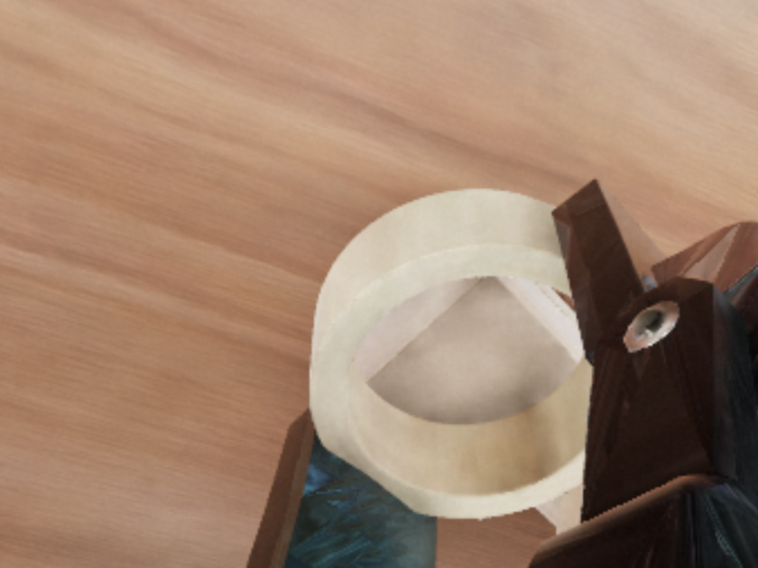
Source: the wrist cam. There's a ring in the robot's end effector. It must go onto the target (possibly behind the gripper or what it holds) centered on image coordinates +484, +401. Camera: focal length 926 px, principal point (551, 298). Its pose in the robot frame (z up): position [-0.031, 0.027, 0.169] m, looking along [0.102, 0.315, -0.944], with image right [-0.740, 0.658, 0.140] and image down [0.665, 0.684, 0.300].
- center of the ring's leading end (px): (471, 325)
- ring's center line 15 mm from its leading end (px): (484, 394)
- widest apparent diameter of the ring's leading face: 307 px
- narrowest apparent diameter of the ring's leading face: 254 px
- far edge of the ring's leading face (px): (491, 441)
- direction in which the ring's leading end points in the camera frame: [-0.17, -0.52, 0.84]
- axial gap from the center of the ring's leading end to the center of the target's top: 7.5 mm
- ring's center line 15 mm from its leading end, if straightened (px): (479, 367)
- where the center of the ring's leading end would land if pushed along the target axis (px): (468, 308)

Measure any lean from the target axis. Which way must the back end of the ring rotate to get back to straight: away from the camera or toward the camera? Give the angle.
Toward the camera, 14°

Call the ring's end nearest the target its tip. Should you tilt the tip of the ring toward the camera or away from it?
away

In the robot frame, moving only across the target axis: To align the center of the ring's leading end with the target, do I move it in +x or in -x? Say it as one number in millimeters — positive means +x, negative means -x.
+8.2

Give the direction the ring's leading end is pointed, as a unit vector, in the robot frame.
[-0.13, -0.20, -0.97]

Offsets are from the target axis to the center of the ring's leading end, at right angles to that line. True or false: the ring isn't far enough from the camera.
True

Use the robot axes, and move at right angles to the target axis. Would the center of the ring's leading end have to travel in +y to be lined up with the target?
yes

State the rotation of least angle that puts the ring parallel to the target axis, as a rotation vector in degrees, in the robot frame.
[12, -8, 0]

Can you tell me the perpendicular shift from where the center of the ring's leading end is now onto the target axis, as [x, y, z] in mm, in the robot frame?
[8.2, 12.0, 0.0]
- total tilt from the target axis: 14 deg
